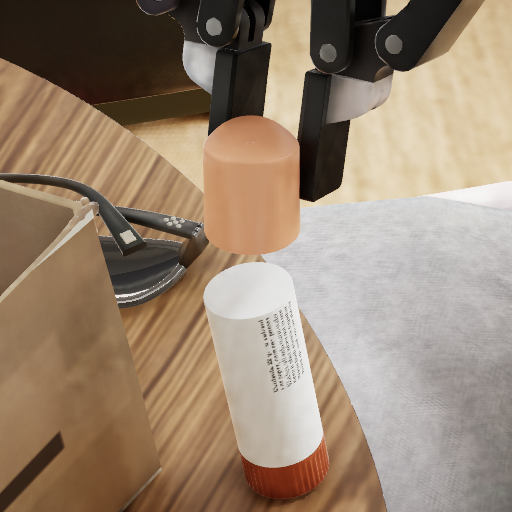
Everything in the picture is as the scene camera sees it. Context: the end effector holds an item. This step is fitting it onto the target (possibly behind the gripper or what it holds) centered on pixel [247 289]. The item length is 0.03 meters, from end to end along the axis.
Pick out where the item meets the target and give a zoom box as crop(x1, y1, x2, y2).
crop(140, 70, 410, 340)
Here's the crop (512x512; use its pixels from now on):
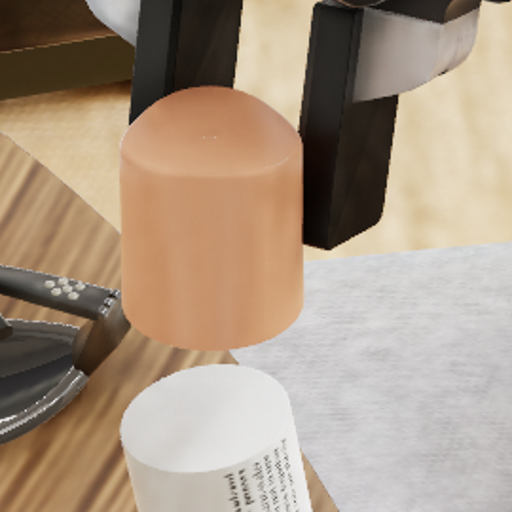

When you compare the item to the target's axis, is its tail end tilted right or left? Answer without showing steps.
right

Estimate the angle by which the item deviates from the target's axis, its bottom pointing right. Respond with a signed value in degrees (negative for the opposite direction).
-9

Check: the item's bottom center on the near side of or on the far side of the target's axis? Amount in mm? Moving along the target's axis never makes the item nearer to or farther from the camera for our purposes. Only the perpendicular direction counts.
near side, 2 mm

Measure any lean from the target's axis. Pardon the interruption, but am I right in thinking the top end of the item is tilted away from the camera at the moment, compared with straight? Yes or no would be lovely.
Yes

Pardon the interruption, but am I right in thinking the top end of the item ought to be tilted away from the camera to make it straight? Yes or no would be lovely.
No

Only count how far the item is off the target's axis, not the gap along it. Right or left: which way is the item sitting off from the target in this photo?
right
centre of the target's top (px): (204, 417)
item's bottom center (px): (213, 301)
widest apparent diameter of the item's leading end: 182 px
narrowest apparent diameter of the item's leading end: 100 px
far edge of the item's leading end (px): (201, 252)
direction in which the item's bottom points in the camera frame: [0.01, 0.83, 0.56]
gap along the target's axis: 23 mm
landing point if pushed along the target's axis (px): (237, 417)
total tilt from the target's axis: 9°
